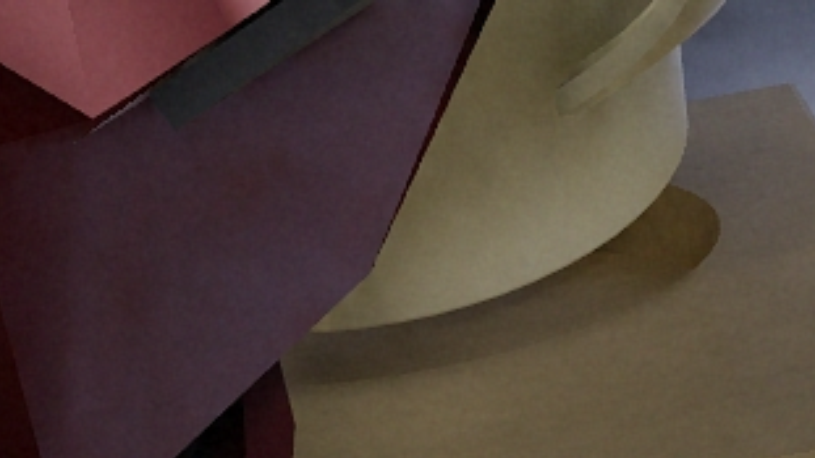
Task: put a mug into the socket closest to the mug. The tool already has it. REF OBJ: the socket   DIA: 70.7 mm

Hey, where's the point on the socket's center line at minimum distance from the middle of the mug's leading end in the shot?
(391, 187)

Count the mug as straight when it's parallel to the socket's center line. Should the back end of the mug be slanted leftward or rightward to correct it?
It should be slanted rightward.

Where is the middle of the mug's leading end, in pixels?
(390, 172)

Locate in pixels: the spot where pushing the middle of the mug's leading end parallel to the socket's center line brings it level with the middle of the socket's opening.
(406, 255)

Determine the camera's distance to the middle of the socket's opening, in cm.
40.0 cm

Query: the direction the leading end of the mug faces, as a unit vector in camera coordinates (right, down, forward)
[0.18, 0.83, 0.52]

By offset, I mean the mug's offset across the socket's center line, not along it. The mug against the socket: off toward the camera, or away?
away

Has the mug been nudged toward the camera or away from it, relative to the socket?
Away from it

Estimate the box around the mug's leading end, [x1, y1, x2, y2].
[95, 29, 687, 335]

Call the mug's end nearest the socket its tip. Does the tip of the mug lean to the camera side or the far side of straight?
It leans to the far side, by 13°.

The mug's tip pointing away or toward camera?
away

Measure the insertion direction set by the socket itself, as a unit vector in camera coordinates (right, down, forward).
[0.16, 0.93, 0.32]

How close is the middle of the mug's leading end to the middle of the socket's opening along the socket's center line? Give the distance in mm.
10.0 mm

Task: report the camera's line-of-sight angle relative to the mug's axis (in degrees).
62°

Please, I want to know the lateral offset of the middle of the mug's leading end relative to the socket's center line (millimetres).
6.4 mm
